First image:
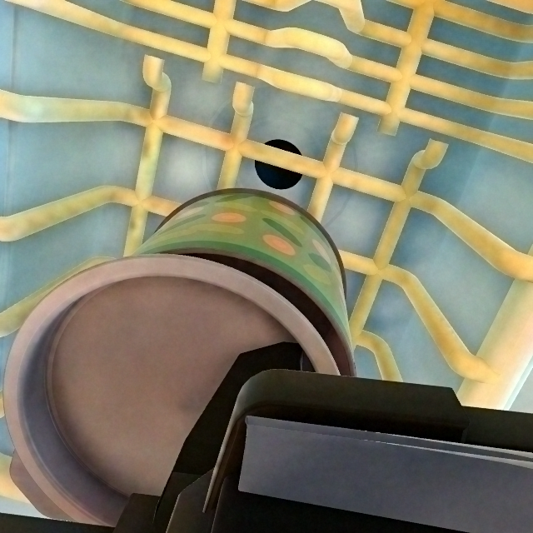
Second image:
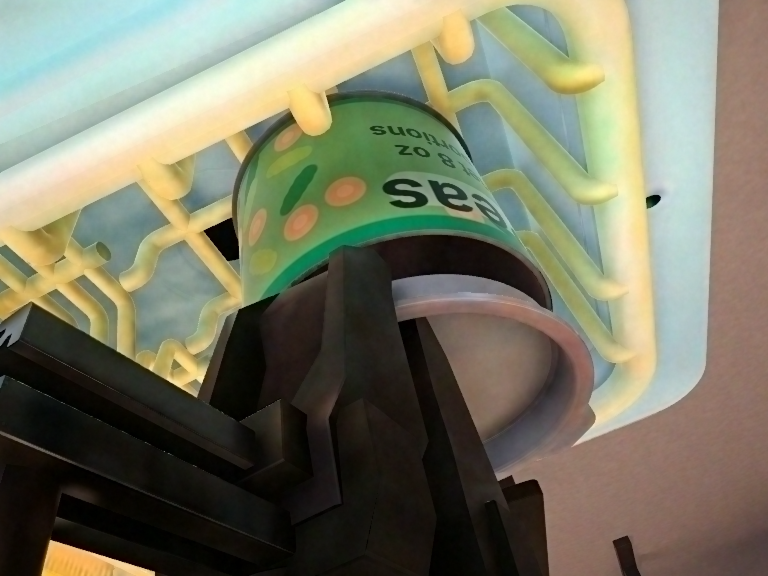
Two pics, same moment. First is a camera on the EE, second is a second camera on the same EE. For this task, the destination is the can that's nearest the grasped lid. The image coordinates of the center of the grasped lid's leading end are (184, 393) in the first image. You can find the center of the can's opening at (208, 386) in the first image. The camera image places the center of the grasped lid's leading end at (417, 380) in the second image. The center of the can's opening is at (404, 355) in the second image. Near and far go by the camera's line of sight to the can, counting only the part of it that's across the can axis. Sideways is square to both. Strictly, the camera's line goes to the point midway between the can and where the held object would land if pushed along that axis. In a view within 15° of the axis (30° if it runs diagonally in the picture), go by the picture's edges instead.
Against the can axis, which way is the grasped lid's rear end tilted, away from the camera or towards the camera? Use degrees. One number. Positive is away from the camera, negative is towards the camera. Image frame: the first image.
-4
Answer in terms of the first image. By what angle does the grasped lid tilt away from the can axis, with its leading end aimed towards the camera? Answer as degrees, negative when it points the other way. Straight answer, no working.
-4
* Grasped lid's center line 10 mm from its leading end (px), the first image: (172, 421)
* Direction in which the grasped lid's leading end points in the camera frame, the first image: [0.07, -0.29, 0.96]
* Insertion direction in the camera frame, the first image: [0.09, -0.34, 0.94]
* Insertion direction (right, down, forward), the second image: [-0.21, -0.66, 0.72]
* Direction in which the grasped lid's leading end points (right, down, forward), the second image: [-0.15, -0.68, 0.72]
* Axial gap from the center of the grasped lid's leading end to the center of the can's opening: 3.8 mm
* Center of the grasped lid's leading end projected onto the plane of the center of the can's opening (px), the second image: (413, 366)
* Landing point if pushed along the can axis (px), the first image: (188, 383)
